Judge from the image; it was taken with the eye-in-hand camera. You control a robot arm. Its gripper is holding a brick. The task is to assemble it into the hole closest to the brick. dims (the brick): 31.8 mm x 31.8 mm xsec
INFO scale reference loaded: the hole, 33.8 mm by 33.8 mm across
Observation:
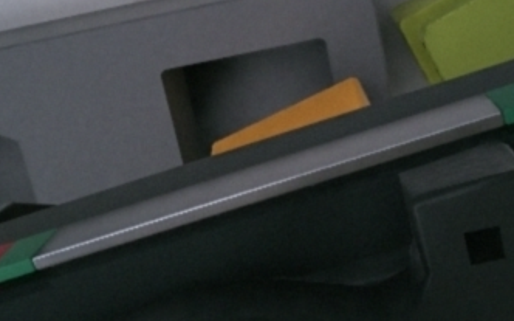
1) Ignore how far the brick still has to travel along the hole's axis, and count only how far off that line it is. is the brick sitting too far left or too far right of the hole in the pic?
too far right
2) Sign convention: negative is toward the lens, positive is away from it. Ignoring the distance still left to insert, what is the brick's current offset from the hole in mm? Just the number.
7.0
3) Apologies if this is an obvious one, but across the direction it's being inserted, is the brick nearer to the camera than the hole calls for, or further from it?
further
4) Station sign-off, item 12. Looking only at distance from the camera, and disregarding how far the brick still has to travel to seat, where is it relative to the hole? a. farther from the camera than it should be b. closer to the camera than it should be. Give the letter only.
a
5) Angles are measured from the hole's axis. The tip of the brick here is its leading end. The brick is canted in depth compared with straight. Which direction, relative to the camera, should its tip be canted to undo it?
Away from the camera
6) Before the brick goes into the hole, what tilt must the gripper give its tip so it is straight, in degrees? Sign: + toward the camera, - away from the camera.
-6°
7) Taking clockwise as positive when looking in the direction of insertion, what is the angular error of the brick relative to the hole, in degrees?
-15°
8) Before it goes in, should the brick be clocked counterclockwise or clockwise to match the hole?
clockwise
